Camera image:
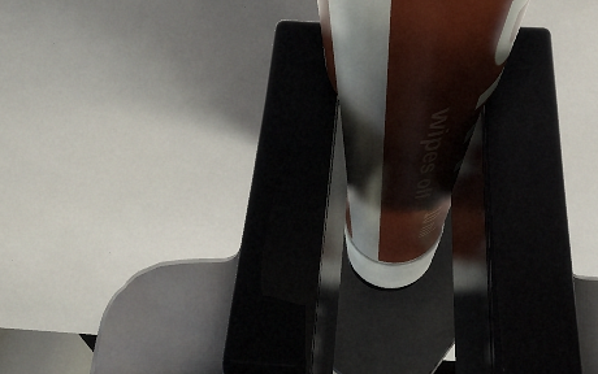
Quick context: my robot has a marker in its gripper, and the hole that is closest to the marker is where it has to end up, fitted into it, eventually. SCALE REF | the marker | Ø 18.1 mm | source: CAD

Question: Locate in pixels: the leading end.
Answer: [390, 246]
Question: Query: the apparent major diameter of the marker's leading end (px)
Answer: 86
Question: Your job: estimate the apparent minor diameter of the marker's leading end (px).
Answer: 82
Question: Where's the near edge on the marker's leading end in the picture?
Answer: [385, 288]
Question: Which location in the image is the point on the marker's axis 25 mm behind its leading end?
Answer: [396, 201]
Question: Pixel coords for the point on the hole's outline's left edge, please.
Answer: [347, 248]
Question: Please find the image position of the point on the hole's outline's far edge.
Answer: [392, 216]
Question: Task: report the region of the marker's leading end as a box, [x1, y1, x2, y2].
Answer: [347, 206, 433, 288]
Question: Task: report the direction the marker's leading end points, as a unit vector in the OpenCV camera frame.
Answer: [0.01, 0.24, 0.97]
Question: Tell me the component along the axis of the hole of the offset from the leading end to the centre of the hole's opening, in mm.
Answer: 11.7
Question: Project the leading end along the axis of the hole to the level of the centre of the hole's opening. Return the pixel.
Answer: [388, 267]
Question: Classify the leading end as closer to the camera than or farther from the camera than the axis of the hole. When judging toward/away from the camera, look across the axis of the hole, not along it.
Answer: Closer
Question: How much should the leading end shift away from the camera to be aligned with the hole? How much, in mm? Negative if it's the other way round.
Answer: 3.6
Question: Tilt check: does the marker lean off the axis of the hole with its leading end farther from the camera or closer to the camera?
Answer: Farther
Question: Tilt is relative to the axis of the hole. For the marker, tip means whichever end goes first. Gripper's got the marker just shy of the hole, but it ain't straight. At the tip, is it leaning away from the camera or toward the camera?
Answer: Away
